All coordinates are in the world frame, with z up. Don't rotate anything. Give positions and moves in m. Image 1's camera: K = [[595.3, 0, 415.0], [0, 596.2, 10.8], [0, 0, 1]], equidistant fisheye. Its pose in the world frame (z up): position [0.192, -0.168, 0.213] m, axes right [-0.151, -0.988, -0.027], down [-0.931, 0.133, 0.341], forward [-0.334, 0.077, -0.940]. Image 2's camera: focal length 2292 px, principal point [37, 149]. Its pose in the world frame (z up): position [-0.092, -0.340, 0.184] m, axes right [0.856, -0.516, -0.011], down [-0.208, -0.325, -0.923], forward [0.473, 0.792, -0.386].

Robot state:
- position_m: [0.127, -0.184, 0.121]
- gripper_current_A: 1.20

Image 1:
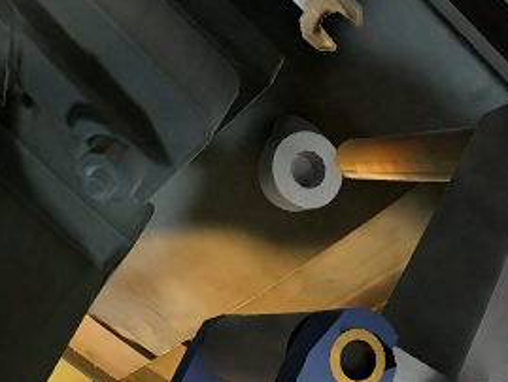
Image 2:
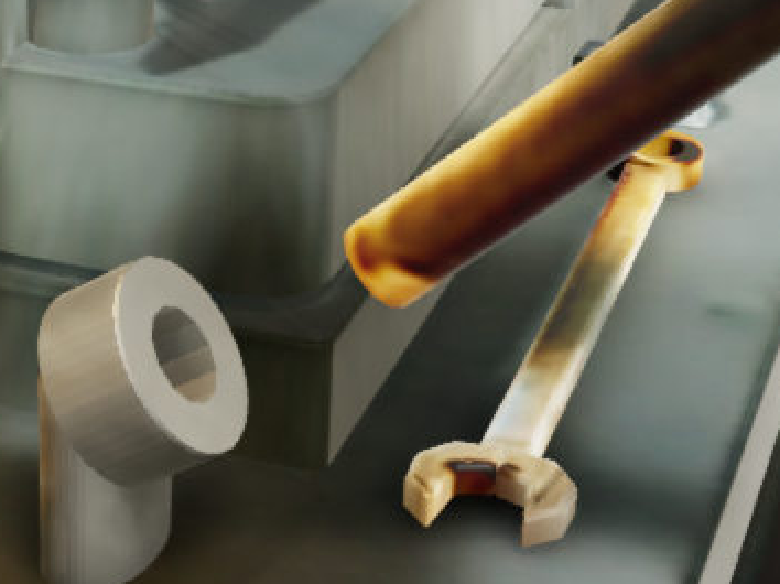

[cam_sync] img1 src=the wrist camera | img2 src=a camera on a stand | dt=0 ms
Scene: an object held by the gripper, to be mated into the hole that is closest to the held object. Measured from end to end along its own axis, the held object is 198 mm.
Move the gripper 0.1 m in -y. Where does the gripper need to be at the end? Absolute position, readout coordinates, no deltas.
[0.127, -0.284, 0.121]
